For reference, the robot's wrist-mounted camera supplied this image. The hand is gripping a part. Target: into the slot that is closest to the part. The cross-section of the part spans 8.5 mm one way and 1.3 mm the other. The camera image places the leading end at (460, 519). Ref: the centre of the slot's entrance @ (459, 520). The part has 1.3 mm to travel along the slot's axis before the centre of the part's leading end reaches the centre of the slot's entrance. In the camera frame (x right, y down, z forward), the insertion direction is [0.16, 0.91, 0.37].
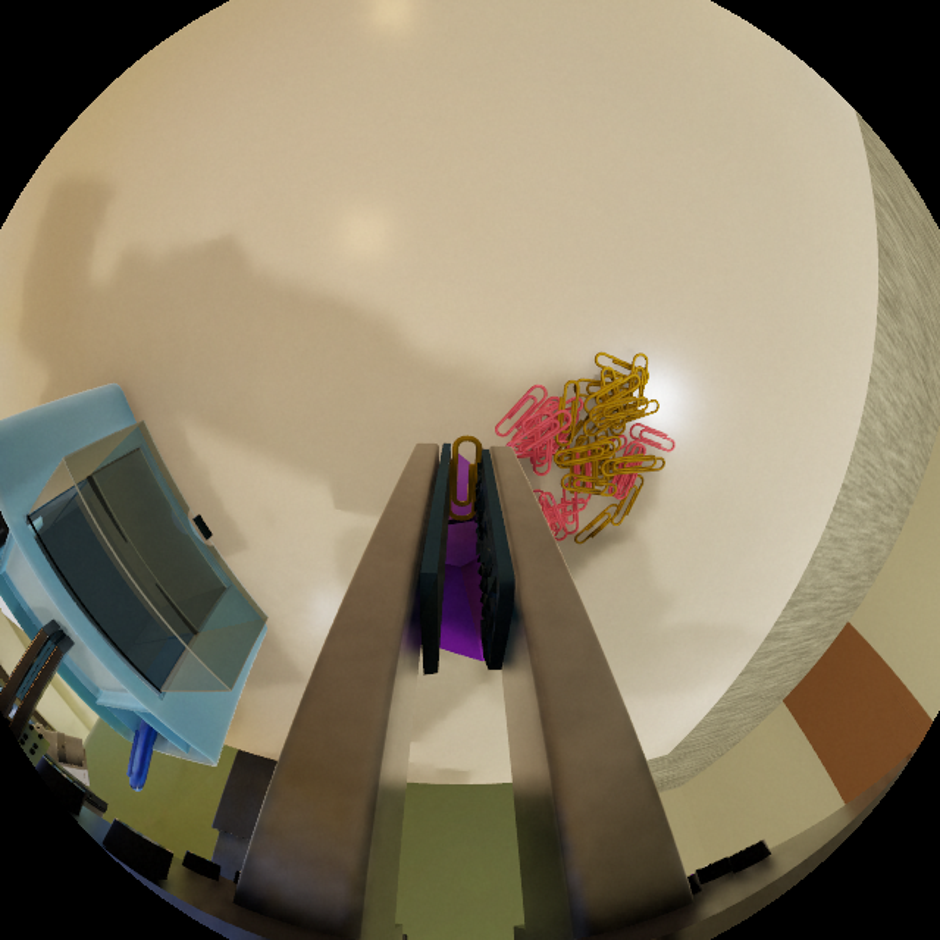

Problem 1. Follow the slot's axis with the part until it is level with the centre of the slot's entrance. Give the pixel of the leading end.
(461, 523)

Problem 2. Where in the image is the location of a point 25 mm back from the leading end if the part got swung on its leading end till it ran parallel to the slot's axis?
(444, 436)

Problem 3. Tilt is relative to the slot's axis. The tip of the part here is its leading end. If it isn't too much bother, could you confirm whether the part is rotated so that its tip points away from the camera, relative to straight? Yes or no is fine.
Yes

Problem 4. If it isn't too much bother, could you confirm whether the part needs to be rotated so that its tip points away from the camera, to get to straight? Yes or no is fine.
No

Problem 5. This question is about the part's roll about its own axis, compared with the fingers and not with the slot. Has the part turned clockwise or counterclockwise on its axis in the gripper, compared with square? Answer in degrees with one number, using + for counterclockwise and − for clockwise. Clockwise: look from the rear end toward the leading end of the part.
-1

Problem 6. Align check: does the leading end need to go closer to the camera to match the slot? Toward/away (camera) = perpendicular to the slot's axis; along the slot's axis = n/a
no

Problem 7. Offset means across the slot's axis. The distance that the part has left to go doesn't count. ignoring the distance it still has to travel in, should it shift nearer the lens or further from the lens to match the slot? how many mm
further from the lens, 2.0 mm

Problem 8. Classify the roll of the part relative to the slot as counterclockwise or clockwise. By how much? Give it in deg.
clockwise, 5°

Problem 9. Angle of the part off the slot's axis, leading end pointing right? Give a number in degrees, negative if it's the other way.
-9
